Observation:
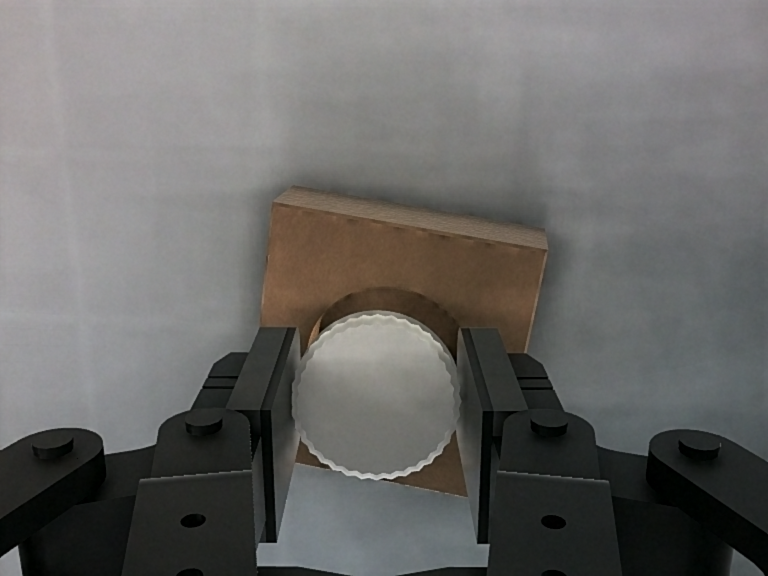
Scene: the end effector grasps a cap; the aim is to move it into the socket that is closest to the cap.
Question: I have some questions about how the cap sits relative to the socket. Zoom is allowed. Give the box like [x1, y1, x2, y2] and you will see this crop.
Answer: [220, 180, 520, 480]
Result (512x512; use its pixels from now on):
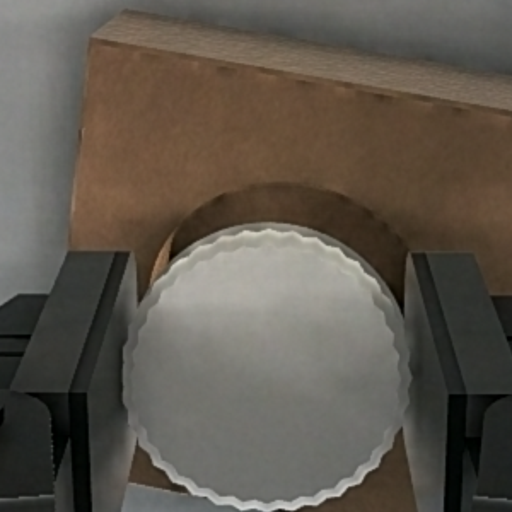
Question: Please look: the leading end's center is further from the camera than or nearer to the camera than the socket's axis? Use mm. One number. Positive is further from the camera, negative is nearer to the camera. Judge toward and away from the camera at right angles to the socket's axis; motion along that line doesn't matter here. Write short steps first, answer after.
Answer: Leading end at [270, 362], socket at [289, 318]
Gap along the axis ≈ 12.2 mm
Pushed straight in, it lands at [285, 320]
Its miss has a component of 2.9 px further from the camera
Scale that way ≈ 7.67 px/mm
Offset = 2.9 / 7.67 = 0.4 mm
Answer: 0.4
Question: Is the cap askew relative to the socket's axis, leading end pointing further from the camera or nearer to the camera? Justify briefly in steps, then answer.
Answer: If it were straight, the cap would be seen about 26° from end-on
It's seen about 6° from end-on
Its rear end leans 26 - 6 = 20° nearer to the camera, so its leading end points further from the camera
Answer: Further
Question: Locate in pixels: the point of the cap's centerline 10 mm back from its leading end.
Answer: [269, 371]
